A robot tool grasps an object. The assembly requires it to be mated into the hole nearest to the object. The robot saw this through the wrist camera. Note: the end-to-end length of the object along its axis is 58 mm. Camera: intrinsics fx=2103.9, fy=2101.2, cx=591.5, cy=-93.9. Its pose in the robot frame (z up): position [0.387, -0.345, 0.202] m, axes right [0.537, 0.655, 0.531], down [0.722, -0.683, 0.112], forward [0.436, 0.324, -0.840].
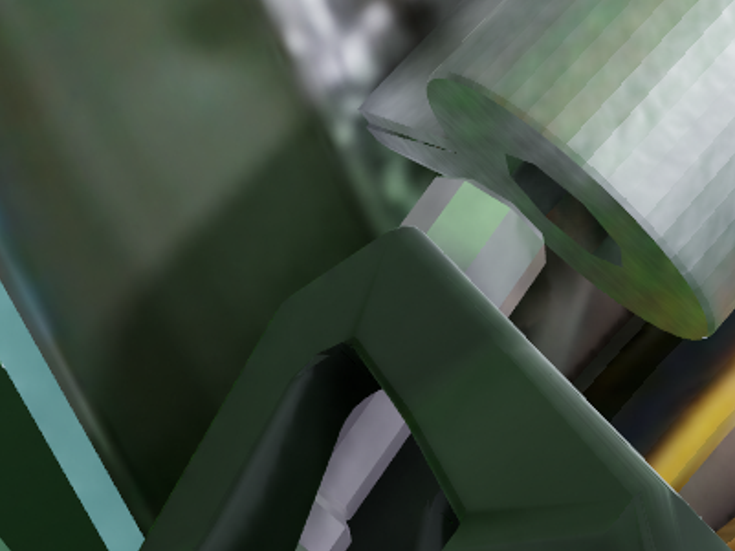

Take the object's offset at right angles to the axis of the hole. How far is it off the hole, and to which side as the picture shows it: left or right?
4 mm to the left
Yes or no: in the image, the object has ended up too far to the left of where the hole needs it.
Yes
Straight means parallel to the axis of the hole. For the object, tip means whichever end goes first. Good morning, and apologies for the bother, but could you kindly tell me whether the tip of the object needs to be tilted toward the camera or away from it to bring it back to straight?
Toward
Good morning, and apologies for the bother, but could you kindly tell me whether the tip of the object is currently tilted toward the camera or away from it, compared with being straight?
Away
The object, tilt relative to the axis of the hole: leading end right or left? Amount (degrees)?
7° left
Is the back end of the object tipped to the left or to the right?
right
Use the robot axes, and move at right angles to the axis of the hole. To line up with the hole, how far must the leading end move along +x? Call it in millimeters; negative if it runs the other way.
6
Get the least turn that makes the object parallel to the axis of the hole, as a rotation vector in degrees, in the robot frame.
[9, 0, -2]
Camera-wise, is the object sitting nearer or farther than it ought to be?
nearer
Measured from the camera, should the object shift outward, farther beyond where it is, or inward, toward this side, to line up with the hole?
Outward
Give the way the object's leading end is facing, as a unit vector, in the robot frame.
[-0.04, 0.99, -0.15]
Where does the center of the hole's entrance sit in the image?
[563, 210]
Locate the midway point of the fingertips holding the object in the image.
[404, 321]
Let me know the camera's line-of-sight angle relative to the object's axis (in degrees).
73
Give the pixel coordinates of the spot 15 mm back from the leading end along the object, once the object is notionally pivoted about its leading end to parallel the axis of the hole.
[378, 341]
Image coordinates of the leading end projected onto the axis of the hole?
[524, 253]
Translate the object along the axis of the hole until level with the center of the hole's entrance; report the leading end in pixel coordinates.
[535, 170]
